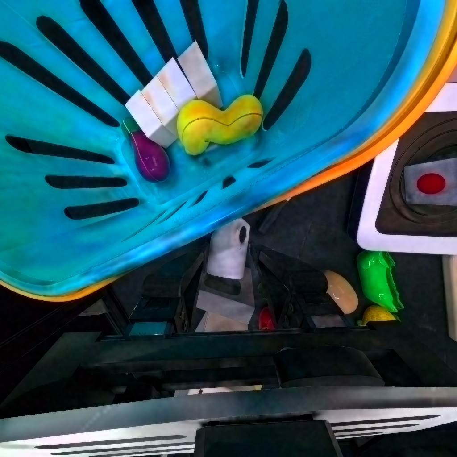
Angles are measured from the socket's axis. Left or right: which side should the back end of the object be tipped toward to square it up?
Right
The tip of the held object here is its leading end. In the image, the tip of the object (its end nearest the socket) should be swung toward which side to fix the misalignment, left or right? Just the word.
left
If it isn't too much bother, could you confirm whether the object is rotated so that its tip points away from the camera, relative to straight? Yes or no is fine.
No
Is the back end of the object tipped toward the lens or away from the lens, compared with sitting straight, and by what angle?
Away from the lens, 12°
